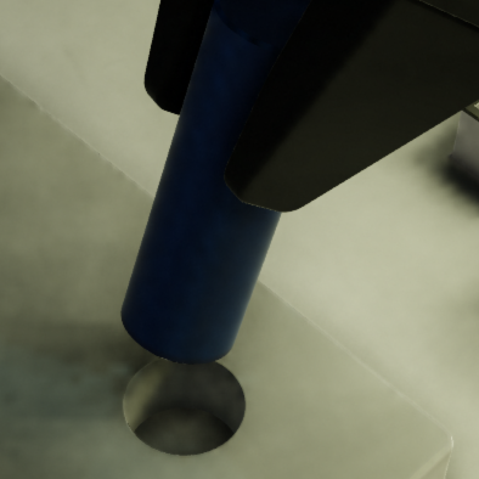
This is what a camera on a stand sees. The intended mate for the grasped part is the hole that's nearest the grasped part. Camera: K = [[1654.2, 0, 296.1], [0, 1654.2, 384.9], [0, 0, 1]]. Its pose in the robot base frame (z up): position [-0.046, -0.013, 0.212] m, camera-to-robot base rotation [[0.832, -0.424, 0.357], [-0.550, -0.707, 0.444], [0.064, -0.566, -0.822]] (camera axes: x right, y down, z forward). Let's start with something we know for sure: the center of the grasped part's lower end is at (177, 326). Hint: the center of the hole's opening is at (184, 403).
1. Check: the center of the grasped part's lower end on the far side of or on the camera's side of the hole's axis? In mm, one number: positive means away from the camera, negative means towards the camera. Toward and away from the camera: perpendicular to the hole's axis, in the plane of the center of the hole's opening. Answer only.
6.1

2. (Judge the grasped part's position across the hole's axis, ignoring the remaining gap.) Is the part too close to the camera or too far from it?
Too far

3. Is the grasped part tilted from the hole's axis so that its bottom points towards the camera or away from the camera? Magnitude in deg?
14 degrees towards

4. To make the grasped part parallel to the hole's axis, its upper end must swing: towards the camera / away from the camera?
Towards

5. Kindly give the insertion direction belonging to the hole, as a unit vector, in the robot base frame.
[0.00, 0.00, -1.00]

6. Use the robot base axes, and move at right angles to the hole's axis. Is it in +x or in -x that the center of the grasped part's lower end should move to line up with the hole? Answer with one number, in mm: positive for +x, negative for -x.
-2.3

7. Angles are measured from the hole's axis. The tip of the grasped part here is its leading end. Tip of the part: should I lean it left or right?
Right.

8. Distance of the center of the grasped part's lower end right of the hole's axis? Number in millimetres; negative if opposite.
-1.1

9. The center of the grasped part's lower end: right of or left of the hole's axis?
Left

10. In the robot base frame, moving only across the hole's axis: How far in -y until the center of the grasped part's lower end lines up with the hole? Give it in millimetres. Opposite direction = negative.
5.8

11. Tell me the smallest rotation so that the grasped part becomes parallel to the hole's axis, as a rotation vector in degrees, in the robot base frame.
[4, -19, 0]
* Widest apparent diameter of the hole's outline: 121 px
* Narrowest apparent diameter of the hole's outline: 99 px
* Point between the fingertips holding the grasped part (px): (226, 162)
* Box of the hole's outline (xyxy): [123, 354, 244, 454]
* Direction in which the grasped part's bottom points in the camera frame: [-0.29, 0.73, 0.62]

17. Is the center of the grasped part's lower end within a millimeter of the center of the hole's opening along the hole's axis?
No
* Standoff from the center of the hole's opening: 9.6 mm
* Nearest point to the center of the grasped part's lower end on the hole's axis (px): (184, 363)
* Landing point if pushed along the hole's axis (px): (177, 367)
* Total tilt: 20 degrees
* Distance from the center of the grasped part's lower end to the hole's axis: 6.2 mm
